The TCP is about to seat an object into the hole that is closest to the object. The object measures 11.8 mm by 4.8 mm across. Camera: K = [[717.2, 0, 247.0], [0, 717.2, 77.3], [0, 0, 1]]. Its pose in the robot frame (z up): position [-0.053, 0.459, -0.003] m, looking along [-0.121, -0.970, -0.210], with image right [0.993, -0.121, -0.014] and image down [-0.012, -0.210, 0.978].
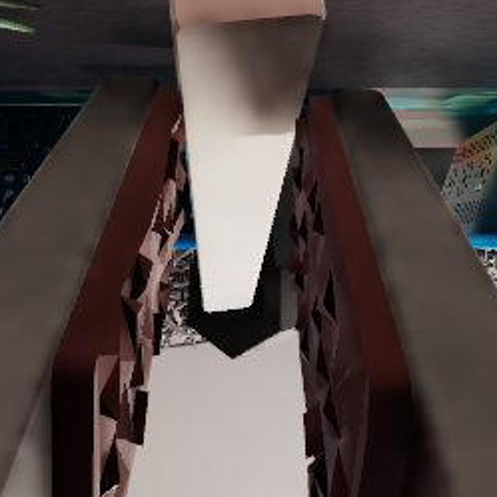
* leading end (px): [226, 300]
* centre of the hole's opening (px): [232, 297]
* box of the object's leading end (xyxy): [201, 287, 252, 313]
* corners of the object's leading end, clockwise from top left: [201, 293], [249, 287], [252, 307], [203, 313]
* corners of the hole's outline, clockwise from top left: [203, 276], [263, 279], [263, 320], [202, 315]
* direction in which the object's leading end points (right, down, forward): [-0.04, 0.45, 0.89]
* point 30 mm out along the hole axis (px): [173, 308]
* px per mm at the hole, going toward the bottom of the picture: 4.2
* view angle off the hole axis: 25 degrees
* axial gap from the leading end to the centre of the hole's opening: 4.3 mm
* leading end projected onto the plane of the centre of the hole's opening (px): [234, 298]

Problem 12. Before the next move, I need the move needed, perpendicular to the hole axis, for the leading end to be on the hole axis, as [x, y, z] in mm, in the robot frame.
[-0.4, -0.1, -0.2]

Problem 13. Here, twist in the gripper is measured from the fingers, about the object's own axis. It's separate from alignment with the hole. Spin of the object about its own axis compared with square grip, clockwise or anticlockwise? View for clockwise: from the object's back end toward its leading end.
anticlockwise

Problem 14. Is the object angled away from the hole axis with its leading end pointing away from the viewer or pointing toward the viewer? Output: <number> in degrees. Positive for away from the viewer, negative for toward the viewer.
28

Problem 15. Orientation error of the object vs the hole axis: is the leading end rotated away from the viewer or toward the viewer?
away

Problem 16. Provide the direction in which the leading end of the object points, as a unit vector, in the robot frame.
[-0.15, -0.96, 0.25]

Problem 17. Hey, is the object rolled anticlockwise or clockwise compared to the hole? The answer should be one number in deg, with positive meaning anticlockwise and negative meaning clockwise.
11

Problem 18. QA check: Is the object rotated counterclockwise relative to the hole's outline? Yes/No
Yes

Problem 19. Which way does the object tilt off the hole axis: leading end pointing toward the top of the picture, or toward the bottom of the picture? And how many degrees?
9 degrees down

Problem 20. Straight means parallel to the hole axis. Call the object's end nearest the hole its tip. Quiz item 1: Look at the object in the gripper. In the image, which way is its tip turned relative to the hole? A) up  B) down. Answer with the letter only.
B
